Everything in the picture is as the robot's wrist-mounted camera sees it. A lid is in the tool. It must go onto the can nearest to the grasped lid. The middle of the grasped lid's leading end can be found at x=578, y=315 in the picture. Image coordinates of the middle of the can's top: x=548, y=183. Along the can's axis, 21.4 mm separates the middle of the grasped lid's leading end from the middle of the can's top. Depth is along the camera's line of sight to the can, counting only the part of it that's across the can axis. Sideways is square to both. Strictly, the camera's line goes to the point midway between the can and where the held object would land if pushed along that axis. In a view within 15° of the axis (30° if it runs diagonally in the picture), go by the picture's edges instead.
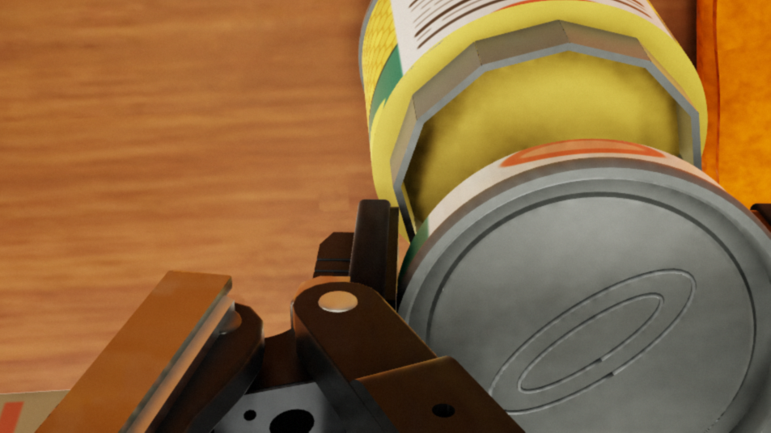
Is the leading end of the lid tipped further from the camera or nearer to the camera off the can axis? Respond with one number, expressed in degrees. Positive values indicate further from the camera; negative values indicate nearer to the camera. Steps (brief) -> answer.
Leading end at x=578, y=315
10 mm back along its center line: x=589, y=345
If it were straight, that would be at x=593, y=358
The difference has a component of 12.3 px nearer to the camera
At about 4.23 px/mm, that's 12.3 / 4.23 = 2.9 mm
Its back end leans asin(2.9 / 10) = 17° that way, so its leading end points further from the camera
=> 17
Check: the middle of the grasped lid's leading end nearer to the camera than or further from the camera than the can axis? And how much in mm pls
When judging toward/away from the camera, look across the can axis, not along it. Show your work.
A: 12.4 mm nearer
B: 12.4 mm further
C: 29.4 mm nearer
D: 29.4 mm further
Leading end at x=578, y=315, can at x=548, y=183
Gap along the axis ≈ 21.4 mm
Pushed straight on, it lands at x=551, y=236
Its miss has a component of 51.6 px further from the camera
Scale that way ≈ 4.17 px/mm
Offset = 51.6 / 4.17 = 12.4 mm
=> B
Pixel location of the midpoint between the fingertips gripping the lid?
x=560, y=242
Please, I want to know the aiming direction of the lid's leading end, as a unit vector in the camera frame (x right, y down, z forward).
[0.06, -0.35, 0.93]
